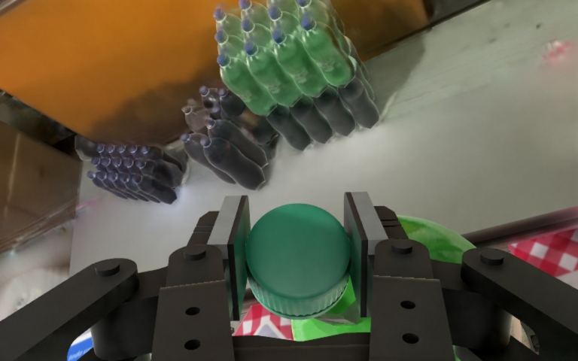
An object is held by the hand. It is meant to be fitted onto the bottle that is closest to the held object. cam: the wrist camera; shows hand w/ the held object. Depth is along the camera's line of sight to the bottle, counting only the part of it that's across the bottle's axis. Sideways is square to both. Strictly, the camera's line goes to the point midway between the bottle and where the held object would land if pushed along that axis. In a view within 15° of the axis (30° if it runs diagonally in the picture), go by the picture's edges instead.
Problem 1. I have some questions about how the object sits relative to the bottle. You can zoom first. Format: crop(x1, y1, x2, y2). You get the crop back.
crop(220, 151, 430, 361)
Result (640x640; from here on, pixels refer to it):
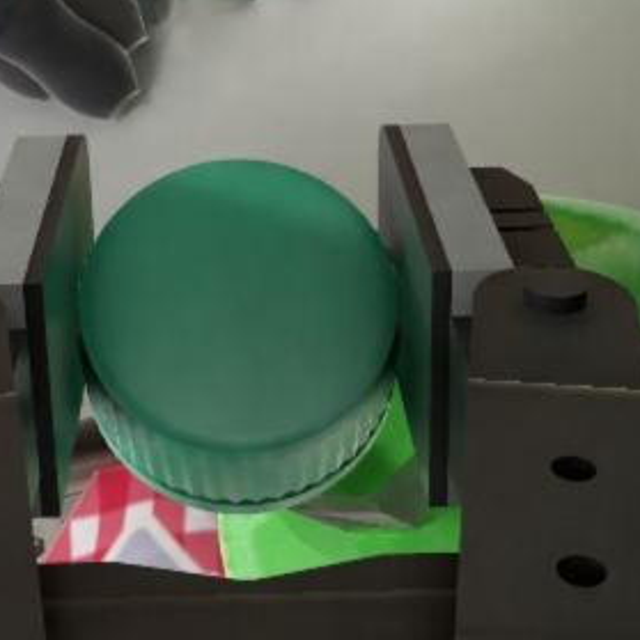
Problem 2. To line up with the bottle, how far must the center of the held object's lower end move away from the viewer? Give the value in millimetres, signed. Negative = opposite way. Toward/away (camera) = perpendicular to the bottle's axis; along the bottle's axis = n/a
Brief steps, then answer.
Leading end at [239, 361], bottle at [336, 393]
Gap along the axis ≈ 12.2 mm
Pushed straight on, it lands at [287, 387]
Its miss has a component of 46.8 px away from the viewer
Scale that way ≈ 8.47 px/mm
Offset = 46.8 / 8.47 = 5.5 mm
Final answer: -5.5
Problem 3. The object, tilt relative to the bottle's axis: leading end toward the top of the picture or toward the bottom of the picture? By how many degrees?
Down, 19 degrees
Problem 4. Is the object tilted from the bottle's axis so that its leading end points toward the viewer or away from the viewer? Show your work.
Leading end at [239, 361]
10 mm back along its center line: [238, 322]
If it were straight, that would be at [196, 337]
The difference has a component of 24.9 px toward the viewer
At about 9.03 px/mm, that's 24.9 / 9.03 = 2.8 mm
Its tail end leans asin(2.8 / 10) = 16° that way, so its leading end points away from the viewer
Final answer: Away
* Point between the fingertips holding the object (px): [237, 240]
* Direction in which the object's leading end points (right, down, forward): [0.03, 0.53, 0.85]
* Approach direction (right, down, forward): [0.44, 0.38, 0.82]
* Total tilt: 25 degrees
